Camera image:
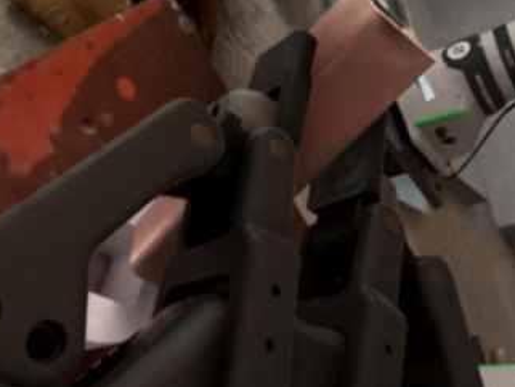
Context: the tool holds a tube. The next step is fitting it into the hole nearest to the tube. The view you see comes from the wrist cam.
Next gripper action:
Tilt the tube's tail end 19° toward the bottom of the picture and 20° to the near side, pivoting on its leading end. Turn it 2° counterclockwise, as seen from its tail end. Move the tube 6.6 mm toward the top of the picture and 11.8 mm to the near side. Then guide it straight in.
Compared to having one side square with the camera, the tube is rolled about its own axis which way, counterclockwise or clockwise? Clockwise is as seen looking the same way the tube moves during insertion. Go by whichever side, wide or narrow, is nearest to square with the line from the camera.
counterclockwise
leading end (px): (163, 258)
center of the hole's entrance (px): (114, 257)
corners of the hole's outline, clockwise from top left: (94, 207), (157, 235), (134, 308), (64, 282)
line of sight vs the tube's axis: 52°
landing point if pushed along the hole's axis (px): (150, 263)
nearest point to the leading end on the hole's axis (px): (126, 252)
